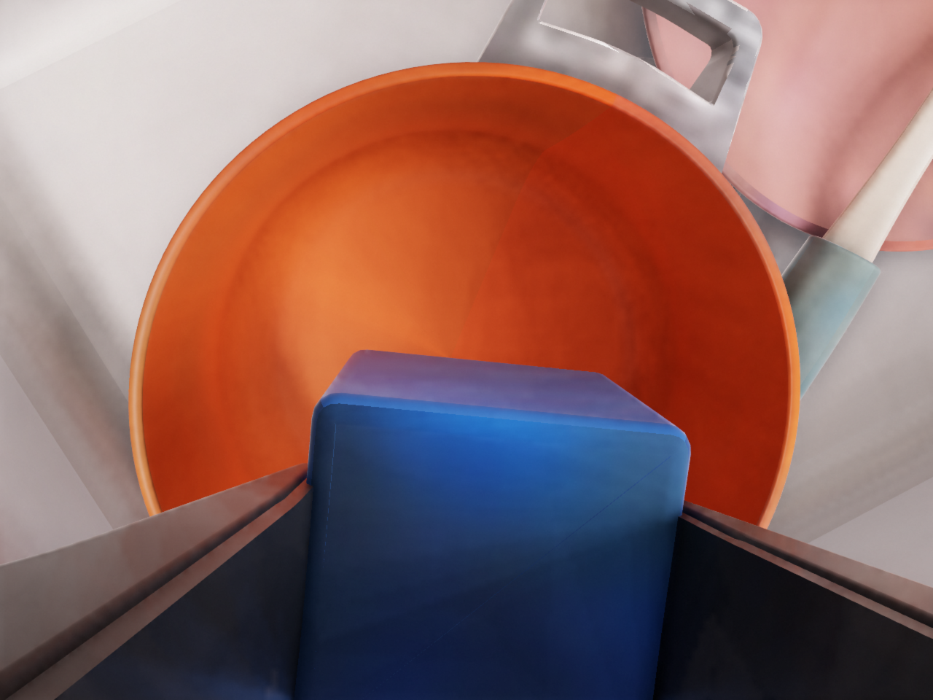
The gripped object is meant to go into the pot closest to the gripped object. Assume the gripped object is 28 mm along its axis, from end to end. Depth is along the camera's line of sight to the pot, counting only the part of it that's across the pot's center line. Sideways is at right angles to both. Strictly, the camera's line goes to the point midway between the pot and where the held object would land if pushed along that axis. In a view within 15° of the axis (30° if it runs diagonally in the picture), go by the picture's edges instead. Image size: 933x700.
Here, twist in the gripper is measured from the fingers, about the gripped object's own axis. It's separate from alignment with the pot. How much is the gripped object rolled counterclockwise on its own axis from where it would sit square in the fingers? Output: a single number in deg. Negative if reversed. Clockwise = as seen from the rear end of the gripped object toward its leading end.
0

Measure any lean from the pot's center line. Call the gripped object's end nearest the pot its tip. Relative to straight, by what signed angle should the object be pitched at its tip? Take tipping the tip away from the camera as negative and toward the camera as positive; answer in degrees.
+3°

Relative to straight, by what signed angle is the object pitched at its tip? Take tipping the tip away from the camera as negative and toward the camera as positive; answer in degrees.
-3°

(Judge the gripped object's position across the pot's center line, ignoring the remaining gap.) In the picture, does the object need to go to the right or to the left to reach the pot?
It needs to go to the right.

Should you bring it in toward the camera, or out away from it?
In toward the camera

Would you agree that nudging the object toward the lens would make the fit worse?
No

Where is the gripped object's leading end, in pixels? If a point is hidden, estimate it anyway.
(467, 484)

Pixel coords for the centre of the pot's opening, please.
(480, 415)

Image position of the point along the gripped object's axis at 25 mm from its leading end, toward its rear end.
(484, 581)

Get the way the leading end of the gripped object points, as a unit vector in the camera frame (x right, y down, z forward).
[-0.05, -0.13, 0.99]

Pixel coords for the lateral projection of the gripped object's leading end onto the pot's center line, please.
(493, 438)

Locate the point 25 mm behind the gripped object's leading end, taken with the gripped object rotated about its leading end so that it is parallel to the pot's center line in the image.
(502, 587)
